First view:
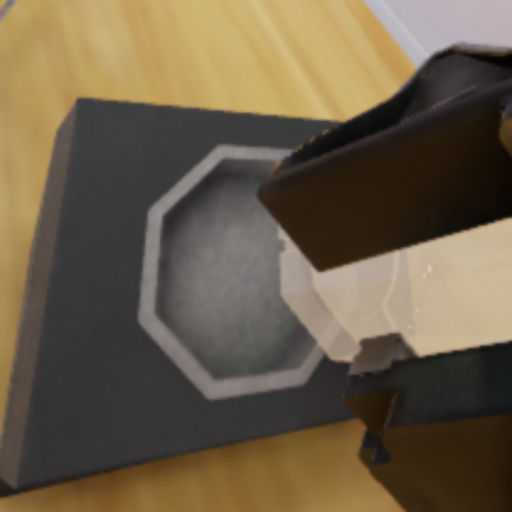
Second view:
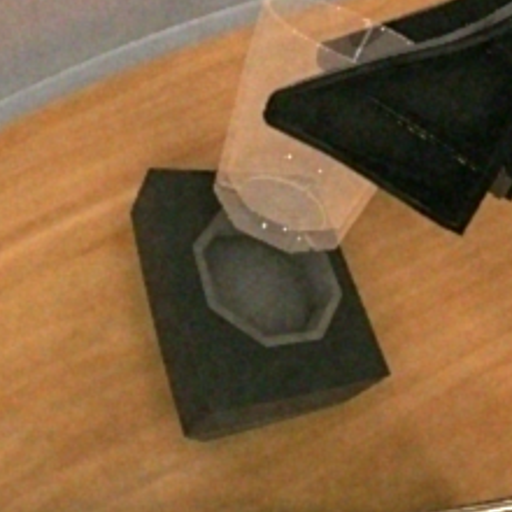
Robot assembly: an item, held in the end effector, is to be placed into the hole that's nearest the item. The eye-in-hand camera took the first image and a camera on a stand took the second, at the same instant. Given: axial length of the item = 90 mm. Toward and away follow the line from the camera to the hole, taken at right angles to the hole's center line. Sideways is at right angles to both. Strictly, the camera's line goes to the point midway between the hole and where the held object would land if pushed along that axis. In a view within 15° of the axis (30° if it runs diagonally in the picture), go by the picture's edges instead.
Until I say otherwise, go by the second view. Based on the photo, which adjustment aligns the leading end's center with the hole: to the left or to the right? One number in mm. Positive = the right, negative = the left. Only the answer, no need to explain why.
16.0

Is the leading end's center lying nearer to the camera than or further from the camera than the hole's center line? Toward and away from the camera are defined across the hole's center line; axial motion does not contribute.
further

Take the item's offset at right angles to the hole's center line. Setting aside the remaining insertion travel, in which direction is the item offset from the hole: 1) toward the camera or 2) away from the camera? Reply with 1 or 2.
2

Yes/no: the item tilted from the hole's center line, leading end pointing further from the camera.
no

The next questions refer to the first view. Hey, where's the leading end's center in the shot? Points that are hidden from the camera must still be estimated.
(350, 245)

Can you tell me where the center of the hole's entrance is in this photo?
(259, 258)

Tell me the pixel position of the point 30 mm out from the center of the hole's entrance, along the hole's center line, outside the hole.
(299, 244)

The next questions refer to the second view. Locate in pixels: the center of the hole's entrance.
(270, 271)

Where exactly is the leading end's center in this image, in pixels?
(281, 207)

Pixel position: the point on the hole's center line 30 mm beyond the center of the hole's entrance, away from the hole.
(299, 238)

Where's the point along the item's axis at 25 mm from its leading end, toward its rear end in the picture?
(300, 164)

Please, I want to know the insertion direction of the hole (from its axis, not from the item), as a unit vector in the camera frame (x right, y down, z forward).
[-0.56, 0.48, 0.67]

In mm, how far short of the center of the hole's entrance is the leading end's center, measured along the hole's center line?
25.0 mm

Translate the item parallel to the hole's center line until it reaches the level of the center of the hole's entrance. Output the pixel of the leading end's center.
(259, 235)

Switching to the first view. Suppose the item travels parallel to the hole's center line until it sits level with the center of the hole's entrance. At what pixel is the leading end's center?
(314, 257)
